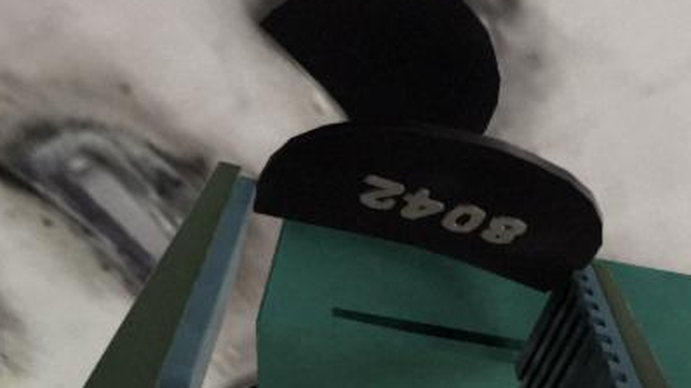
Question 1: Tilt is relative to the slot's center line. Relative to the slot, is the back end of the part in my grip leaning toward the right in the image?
Yes

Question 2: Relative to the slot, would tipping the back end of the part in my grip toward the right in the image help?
No

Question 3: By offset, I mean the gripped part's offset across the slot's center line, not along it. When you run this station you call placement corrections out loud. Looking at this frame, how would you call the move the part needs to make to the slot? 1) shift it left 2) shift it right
2

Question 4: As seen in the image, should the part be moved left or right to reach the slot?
Right

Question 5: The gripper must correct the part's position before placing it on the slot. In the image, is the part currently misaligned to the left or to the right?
To the left

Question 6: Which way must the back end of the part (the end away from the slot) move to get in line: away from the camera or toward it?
Away from the camera
